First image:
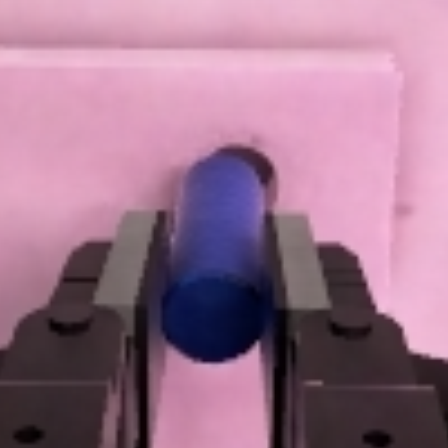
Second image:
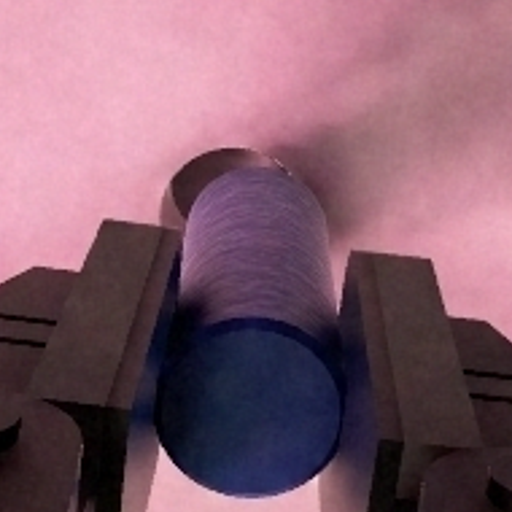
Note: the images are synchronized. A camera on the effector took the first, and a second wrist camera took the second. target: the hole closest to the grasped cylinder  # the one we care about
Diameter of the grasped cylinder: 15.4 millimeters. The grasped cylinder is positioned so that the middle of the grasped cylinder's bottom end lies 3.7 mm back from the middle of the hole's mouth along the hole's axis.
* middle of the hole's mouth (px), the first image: (236, 186)
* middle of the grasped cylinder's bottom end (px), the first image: (221, 191)
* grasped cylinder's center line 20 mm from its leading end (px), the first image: (218, 236)
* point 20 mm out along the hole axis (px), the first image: (234, 225)
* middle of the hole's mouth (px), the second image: (233, 217)
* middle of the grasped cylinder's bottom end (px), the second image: (256, 232)
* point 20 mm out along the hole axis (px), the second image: (227, 280)
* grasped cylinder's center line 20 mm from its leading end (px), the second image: (255, 291)
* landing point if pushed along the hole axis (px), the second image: (257, 222)
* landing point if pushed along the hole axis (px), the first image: (221, 185)

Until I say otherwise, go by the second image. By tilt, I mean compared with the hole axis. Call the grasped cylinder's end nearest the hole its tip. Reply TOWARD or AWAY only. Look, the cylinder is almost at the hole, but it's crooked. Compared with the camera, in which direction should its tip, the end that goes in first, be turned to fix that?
TOWARD

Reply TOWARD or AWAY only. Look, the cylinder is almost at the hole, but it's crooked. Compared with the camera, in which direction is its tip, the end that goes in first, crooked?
AWAY

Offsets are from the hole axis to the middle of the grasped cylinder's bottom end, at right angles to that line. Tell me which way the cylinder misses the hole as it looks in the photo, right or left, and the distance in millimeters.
Right, 2.7 millimeters

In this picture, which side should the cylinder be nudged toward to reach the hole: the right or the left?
It should be nudged toward the left.

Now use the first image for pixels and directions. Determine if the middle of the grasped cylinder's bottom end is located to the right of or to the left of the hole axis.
left

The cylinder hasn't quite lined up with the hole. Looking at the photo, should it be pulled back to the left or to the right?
It should be pulled back to the right.
